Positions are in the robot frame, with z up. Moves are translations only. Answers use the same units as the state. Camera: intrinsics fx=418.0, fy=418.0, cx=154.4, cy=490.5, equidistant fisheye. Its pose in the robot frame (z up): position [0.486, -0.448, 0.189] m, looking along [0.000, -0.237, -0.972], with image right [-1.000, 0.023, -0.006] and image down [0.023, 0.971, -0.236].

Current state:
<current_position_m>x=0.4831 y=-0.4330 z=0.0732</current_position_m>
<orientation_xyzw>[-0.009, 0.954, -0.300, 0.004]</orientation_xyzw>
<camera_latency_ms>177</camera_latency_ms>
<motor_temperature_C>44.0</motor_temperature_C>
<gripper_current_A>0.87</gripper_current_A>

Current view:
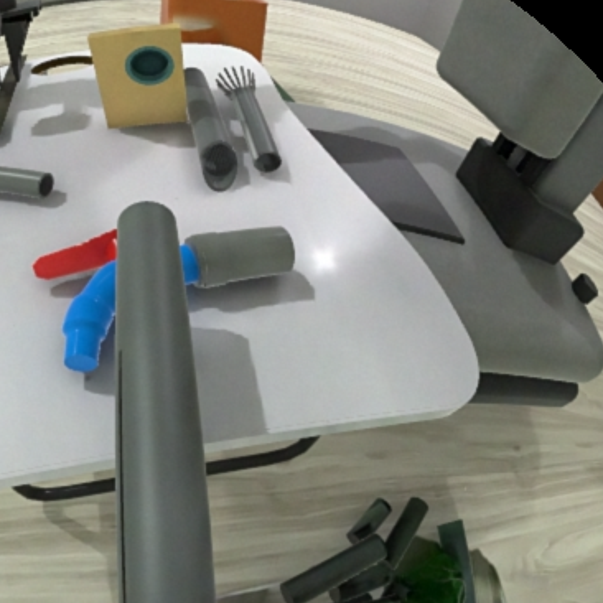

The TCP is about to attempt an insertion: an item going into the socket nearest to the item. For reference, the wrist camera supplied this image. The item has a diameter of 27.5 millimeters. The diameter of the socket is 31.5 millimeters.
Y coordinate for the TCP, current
-0.4330 m
